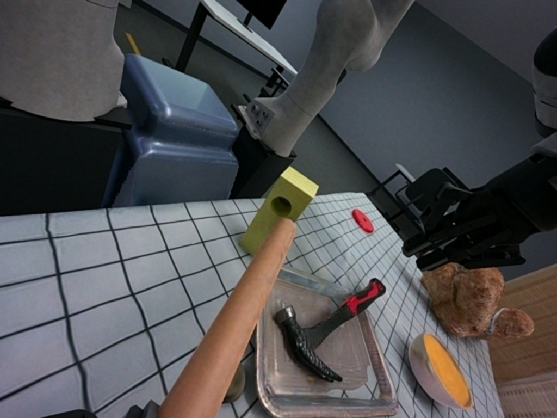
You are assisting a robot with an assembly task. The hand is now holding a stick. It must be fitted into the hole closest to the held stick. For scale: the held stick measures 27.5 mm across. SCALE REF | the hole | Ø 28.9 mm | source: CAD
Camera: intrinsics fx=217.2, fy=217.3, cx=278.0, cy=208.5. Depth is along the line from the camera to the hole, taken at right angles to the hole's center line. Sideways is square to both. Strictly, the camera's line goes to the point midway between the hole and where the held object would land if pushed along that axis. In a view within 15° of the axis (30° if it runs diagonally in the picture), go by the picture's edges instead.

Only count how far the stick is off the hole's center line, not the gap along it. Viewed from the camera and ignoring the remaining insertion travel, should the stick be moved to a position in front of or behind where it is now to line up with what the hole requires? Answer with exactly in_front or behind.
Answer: in_front
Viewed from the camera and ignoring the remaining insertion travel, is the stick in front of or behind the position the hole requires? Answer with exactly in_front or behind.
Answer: behind
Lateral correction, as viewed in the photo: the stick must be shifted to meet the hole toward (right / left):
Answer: Left
